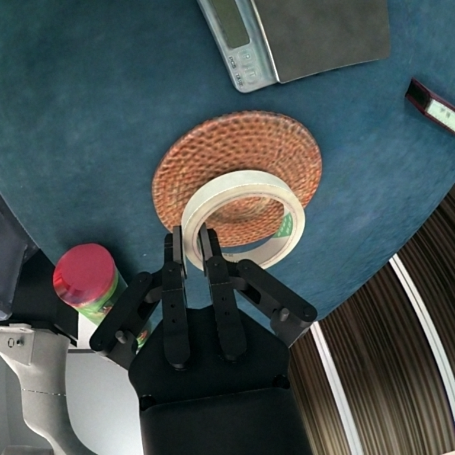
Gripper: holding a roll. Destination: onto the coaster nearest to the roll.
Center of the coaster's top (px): (244, 195)
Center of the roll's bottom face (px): (240, 221)
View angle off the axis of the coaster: 47 deg
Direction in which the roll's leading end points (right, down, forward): [-0.19, -0.65, 0.73]
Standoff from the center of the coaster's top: 26.1 mm
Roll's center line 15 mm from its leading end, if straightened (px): (245, 235)
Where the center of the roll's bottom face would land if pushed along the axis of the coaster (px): (233, 200)
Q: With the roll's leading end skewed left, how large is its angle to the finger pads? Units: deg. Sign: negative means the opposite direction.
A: 0
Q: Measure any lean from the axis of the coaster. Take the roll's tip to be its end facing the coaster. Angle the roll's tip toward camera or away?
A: toward
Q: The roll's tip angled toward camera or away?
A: away
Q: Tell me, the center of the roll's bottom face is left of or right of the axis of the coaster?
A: Left
